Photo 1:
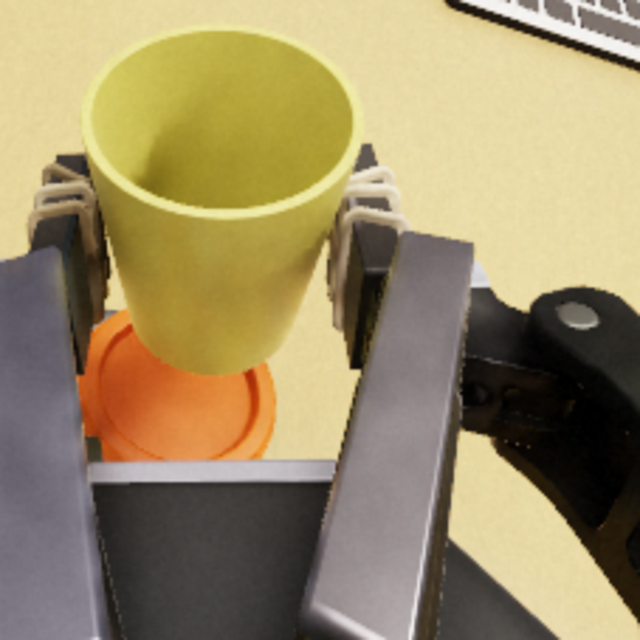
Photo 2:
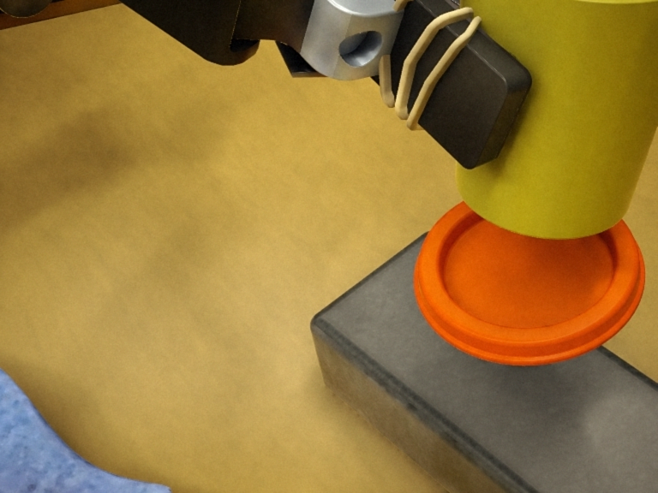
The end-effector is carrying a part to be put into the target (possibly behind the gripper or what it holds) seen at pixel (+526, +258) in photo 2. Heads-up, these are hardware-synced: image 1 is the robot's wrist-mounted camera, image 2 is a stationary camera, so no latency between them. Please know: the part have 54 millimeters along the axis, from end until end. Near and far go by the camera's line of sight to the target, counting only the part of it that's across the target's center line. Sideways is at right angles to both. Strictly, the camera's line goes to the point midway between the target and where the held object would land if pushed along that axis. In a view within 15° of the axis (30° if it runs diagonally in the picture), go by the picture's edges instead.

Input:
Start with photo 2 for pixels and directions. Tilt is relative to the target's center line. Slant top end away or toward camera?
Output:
toward
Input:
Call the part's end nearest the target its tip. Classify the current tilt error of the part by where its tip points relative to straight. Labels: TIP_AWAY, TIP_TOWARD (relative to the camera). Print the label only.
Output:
TIP_TOWARD
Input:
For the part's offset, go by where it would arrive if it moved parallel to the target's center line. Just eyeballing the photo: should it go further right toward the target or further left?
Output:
It should go further left.
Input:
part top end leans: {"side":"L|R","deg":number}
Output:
{"side":"R","deg":11}
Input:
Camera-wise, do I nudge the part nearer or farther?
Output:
farther
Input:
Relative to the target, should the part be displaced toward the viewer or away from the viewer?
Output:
Away from the viewer
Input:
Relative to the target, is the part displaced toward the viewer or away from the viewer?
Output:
Toward the viewer
